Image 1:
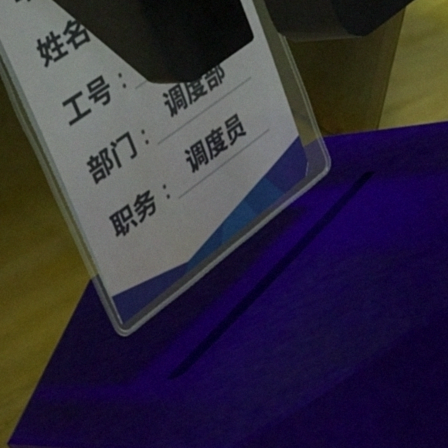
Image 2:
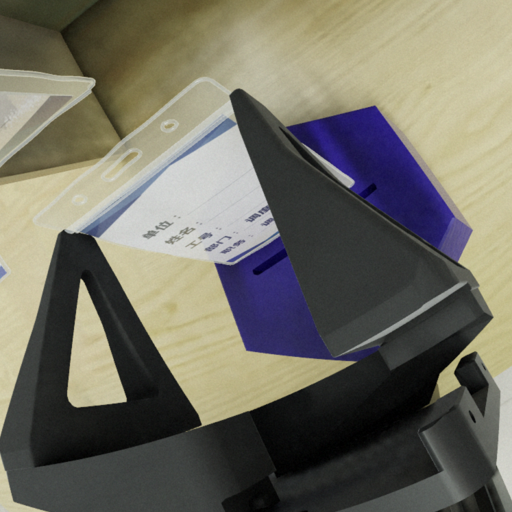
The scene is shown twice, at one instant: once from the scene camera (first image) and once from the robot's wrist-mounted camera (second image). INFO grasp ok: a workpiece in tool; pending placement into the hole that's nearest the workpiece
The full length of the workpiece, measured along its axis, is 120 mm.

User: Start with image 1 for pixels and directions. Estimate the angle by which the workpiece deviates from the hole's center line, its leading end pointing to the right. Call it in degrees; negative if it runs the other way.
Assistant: -7
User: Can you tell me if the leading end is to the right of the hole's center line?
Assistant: no
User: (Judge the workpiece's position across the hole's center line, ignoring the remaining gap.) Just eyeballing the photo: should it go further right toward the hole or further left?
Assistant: It should go further right.
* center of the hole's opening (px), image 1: (279, 268)
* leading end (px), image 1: (234, 251)
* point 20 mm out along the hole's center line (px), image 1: (238, 195)
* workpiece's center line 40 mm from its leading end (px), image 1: (169, 89)
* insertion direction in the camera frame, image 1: [0.43, 0.81, 0.40]
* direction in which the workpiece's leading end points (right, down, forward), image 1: [0.31, 0.87, 0.39]
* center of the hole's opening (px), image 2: (312, 234)
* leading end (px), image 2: (291, 227)
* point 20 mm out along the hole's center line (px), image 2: (290, 227)
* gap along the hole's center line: 8.2 mm
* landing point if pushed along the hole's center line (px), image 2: (300, 229)
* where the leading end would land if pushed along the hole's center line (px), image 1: (251, 280)
